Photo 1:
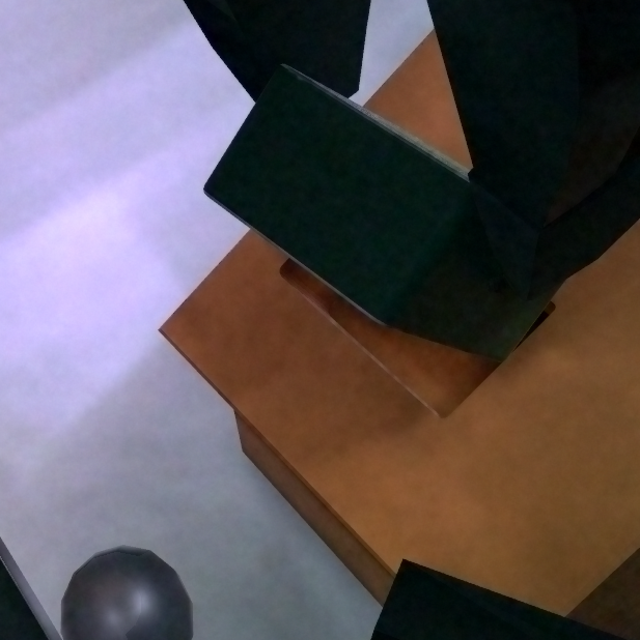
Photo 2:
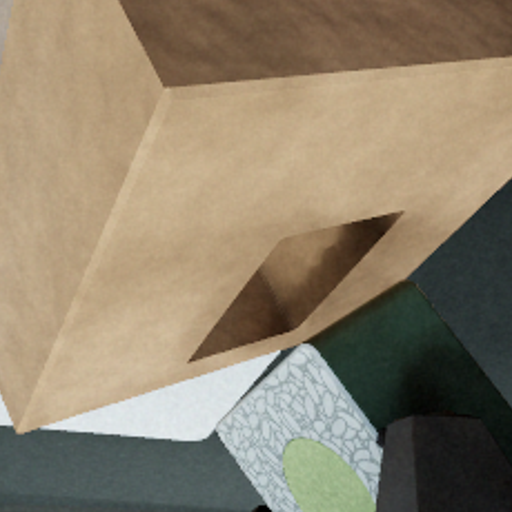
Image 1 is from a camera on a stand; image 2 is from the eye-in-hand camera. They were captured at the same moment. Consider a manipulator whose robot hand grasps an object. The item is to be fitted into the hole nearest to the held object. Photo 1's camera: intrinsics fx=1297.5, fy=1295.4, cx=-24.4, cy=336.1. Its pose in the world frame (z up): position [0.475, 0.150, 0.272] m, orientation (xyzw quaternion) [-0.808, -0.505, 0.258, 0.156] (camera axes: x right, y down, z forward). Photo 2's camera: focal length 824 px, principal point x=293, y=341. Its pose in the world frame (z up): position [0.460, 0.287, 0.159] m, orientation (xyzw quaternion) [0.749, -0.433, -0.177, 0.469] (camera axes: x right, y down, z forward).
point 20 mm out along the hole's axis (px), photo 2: x=345, y=397
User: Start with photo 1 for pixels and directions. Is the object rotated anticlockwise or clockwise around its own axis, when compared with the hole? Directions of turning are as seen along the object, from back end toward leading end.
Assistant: anticlockwise
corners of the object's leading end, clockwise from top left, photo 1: x=407, y=131, x=596, y=246, x=506, y=367, x=333, y=241
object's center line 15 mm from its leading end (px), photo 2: x=363, y=438
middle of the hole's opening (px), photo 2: x=289, y=291
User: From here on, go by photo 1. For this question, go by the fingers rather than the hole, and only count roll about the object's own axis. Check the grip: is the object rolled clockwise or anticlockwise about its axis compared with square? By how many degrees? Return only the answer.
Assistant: anticlockwise, 3.6 degrees
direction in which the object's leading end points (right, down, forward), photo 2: [-0.58, -0.81, 0.10]
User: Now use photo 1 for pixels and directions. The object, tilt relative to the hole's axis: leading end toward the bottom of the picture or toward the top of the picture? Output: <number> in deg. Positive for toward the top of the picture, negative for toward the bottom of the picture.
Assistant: 5.4
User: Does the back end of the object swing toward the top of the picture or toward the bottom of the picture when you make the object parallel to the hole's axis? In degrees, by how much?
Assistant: up, 5.4 degrees
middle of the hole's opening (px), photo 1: x=407, y=287
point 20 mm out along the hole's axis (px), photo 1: x=362, y=243
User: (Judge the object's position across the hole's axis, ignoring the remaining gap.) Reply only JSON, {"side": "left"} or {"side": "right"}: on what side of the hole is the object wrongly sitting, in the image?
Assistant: {"side": "right"}
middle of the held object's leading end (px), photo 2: x=303, y=355
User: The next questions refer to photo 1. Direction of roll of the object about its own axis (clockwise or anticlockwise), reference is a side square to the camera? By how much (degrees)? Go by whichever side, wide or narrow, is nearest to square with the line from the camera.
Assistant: clockwise, 8.4 degrees
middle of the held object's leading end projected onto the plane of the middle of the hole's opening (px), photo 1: x=480, y=273
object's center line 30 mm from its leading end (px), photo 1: x=348, y=196
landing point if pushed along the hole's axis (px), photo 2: x=263, y=280
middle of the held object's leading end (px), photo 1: x=454, y=244
